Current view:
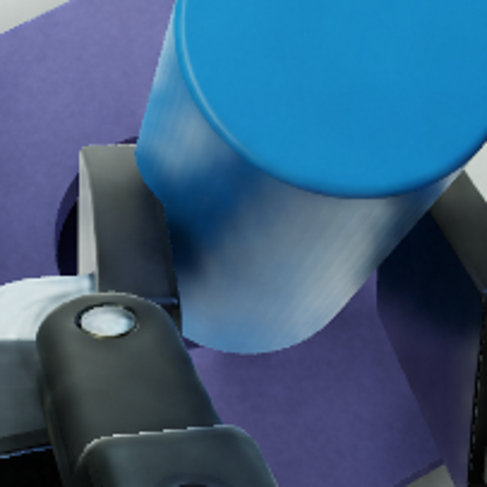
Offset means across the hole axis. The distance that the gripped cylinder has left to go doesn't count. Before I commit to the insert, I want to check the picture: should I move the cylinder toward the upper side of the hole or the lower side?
Move it toward the upper side in the picture.
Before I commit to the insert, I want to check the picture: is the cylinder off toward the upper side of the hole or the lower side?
It's off toward the lower side in the picture.
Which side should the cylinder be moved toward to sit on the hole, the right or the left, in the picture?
left
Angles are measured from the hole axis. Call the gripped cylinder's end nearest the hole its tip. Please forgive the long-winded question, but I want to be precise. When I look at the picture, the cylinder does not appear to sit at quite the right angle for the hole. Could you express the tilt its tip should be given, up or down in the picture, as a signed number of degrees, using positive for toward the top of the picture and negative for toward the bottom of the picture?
+3°
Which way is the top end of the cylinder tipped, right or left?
It's tipped right.
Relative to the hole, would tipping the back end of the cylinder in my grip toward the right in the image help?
No
